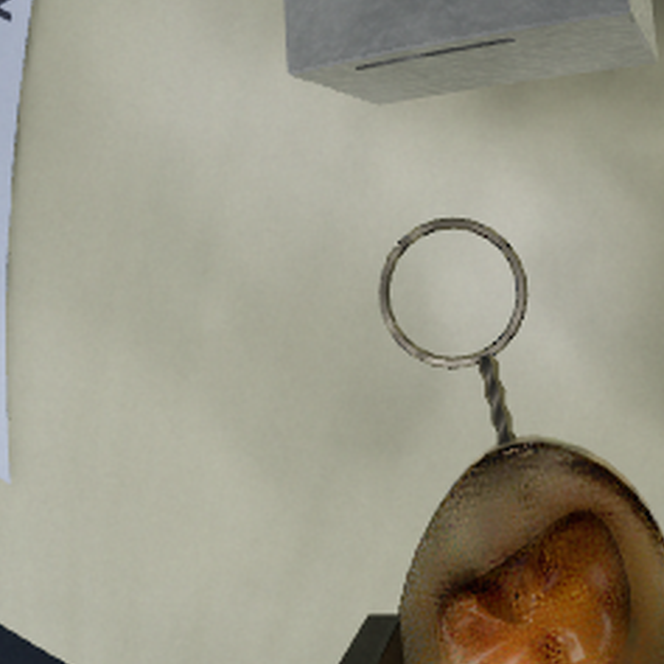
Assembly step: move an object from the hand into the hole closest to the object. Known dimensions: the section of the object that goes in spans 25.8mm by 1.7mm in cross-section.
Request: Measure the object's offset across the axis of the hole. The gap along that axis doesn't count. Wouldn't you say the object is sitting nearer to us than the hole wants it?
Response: No
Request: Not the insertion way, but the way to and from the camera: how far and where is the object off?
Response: 14.8 mm too far from the camera
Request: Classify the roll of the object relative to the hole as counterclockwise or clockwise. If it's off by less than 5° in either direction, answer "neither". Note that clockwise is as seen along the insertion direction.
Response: Clockwise
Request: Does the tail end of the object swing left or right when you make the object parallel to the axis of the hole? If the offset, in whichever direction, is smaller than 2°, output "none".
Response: none
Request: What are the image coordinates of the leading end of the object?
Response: (445, 218)
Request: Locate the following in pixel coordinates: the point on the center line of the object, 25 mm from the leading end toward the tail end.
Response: (458, 363)
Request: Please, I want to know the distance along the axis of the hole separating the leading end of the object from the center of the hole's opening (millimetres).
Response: 25.1
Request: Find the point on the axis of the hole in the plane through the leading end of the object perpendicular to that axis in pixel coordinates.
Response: (446, 211)
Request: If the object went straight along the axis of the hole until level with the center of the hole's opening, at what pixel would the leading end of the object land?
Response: (432, 75)
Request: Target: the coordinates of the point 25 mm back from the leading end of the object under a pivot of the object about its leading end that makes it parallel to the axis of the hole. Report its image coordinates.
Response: (460, 363)
